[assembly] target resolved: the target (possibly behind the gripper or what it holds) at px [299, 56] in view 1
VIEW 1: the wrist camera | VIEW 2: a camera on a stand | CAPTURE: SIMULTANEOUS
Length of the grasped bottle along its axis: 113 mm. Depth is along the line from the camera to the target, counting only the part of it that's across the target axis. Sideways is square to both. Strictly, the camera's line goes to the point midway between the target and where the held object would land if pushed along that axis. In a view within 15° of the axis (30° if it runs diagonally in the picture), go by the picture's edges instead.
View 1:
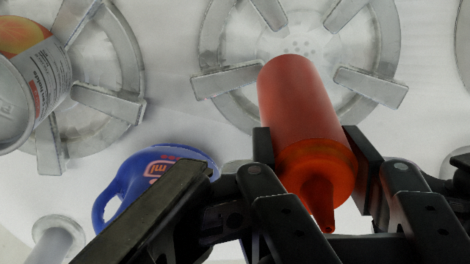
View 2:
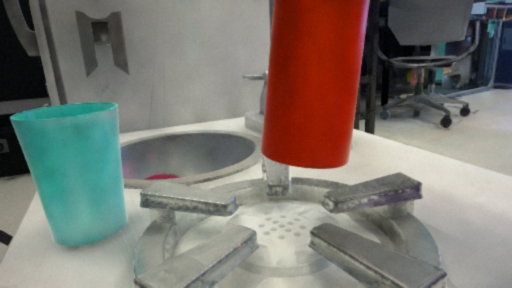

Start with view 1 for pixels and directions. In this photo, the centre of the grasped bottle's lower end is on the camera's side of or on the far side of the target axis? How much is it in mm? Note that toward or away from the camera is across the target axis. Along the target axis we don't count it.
Far side, 1.1 mm
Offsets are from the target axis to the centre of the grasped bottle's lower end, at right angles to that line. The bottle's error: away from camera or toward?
Away from the camera.
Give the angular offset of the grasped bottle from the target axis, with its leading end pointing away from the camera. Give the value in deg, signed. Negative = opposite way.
-8
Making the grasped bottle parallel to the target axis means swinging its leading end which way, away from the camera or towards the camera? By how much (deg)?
Away, 8 degrees
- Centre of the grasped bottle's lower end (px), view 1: [287, 82]
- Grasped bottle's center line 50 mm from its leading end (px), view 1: [299, 128]
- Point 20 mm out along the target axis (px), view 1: [303, 63]
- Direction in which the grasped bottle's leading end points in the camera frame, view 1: [0.00, -0.53, 0.85]
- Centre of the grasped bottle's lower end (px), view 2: [303, 156]
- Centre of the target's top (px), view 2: [280, 225]
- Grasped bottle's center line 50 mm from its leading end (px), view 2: [318, 28]
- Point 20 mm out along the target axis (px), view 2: [279, 185]
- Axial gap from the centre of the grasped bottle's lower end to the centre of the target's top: 35.5 mm
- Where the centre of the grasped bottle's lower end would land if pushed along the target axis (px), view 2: [305, 234]
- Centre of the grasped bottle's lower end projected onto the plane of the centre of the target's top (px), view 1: [281, 66]
